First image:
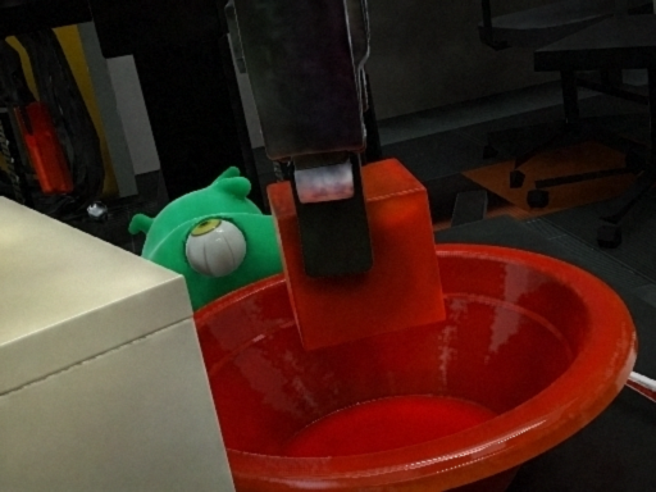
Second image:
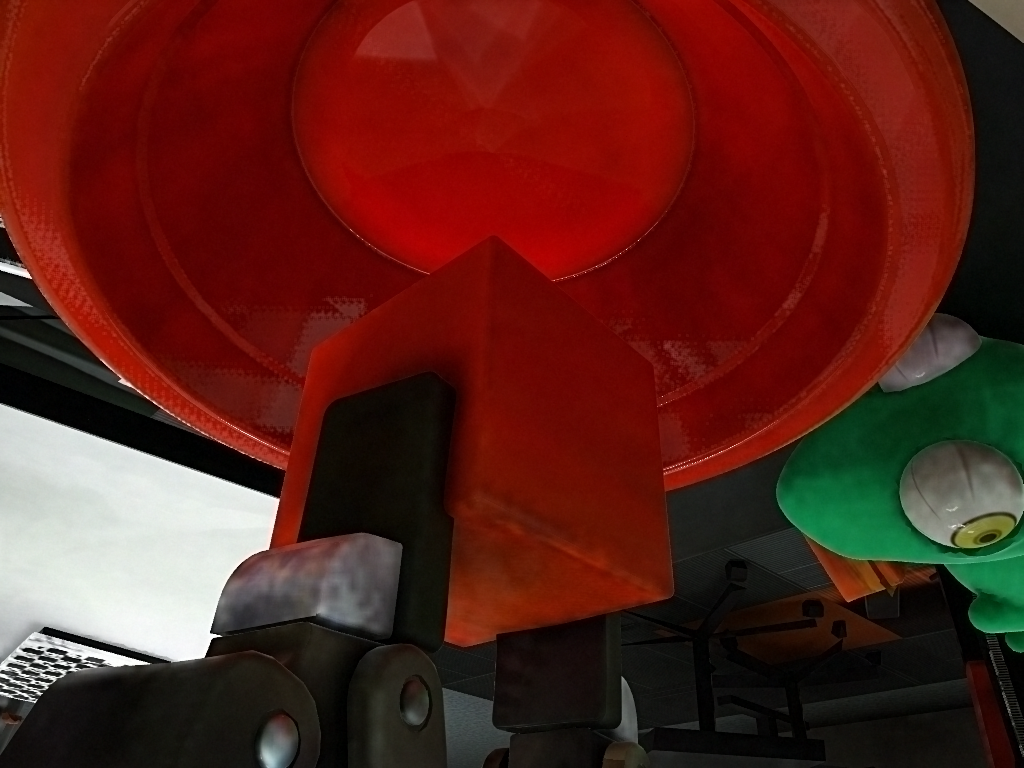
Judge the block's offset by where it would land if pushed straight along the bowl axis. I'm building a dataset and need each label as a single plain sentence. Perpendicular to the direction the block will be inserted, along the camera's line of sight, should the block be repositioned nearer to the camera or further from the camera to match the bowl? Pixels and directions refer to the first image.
It should be repositioned nearer to the camera.
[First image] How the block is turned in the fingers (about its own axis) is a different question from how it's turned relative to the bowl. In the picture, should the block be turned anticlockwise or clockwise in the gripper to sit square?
clockwise
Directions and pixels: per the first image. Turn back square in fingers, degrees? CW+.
+11°
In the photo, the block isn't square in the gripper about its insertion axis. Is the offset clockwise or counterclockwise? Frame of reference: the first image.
Counterclockwise
